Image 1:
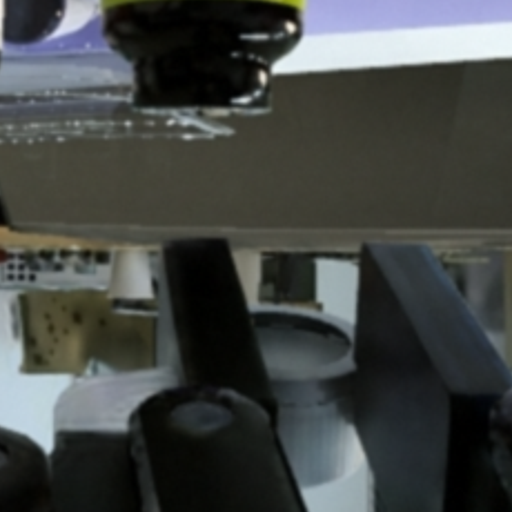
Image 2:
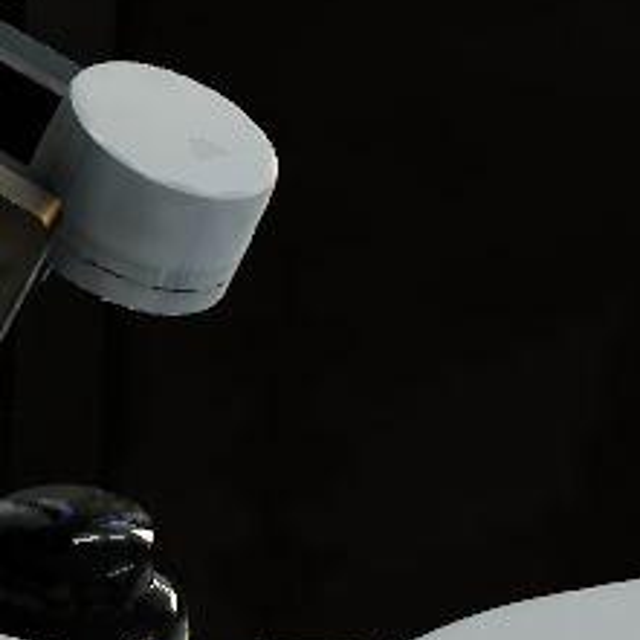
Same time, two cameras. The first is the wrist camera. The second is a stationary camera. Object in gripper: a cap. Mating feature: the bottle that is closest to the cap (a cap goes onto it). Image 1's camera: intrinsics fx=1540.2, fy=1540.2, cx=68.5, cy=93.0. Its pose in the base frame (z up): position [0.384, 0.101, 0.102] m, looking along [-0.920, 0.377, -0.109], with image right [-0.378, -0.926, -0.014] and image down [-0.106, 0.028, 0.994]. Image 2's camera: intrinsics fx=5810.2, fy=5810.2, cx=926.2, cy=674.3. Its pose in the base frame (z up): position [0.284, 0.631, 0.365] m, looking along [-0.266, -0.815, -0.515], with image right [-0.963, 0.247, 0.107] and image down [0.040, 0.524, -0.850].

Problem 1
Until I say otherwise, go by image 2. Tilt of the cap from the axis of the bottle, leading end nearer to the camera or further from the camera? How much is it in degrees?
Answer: 5° further

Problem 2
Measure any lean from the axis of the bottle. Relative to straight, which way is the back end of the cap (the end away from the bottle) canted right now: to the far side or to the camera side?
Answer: Camera side

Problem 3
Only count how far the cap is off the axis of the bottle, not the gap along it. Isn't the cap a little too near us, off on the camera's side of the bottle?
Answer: No

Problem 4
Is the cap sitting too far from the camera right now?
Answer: Yes

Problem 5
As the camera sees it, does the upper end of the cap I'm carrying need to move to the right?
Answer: No

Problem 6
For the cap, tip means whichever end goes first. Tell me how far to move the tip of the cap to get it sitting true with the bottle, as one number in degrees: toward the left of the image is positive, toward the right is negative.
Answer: -20°

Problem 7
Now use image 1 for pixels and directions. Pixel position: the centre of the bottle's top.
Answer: (201, 109)

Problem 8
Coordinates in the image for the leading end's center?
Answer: (278, 338)

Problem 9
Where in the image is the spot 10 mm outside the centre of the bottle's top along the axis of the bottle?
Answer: (201, 196)

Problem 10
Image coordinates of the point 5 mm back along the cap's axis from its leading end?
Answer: (276, 379)

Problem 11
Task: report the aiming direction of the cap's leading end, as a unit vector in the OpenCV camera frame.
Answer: [0.01, -0.97, -0.24]

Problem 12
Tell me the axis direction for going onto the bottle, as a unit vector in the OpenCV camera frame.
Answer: [0.01, -0.99, 0.11]

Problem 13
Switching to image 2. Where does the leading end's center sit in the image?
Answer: (120, 243)

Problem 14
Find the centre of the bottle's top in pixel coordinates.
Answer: (67, 526)

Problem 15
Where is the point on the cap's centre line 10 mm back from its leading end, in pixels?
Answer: (160, 160)

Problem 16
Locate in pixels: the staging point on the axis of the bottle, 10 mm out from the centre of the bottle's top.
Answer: (71, 434)

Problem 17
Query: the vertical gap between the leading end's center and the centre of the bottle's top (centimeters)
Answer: 2.61

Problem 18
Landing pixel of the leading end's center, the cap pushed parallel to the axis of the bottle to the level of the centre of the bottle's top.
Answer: (110, 484)

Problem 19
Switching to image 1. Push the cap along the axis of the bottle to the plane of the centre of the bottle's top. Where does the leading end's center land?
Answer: (278, 112)
